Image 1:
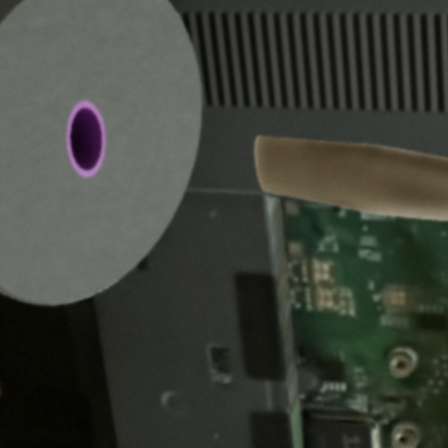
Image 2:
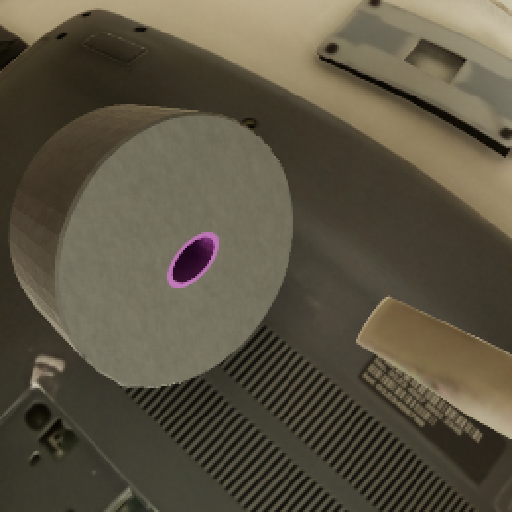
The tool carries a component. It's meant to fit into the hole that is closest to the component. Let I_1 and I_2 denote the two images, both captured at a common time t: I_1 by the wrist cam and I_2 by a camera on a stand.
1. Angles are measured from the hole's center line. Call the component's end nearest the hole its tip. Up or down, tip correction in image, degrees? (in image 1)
Up 7°
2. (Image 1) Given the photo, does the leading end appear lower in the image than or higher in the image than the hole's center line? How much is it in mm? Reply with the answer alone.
higher, 3.2 mm
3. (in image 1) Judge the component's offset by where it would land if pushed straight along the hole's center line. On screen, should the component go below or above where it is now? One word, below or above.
below
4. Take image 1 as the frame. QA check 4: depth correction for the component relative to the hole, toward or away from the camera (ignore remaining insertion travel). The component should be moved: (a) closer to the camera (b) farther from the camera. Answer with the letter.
b
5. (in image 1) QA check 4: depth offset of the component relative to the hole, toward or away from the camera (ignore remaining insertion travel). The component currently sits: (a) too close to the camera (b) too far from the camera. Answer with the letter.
a
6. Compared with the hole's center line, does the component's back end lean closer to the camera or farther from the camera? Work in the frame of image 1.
farther
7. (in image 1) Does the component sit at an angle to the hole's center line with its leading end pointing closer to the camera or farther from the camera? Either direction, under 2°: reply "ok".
closer
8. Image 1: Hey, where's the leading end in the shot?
(259, 163)
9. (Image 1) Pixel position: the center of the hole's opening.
(86, 139)
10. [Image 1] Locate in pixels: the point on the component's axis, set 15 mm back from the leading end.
(361, 176)
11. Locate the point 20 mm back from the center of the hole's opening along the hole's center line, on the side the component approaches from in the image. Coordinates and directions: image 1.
(190, 169)
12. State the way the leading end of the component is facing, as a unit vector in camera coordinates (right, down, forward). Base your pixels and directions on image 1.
[-0.84, -0.11, 0.53]
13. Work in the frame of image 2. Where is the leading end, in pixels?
(371, 318)
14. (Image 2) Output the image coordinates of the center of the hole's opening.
(193, 260)
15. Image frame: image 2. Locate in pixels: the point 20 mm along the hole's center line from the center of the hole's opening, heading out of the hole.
(278, 305)
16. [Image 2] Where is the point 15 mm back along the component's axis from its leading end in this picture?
(477, 375)
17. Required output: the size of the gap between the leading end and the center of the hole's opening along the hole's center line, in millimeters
33.1 mm
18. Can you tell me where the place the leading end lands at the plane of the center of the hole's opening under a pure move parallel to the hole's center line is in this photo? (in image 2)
(209, 240)
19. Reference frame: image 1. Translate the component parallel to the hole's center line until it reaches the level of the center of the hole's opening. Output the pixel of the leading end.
(78, 113)
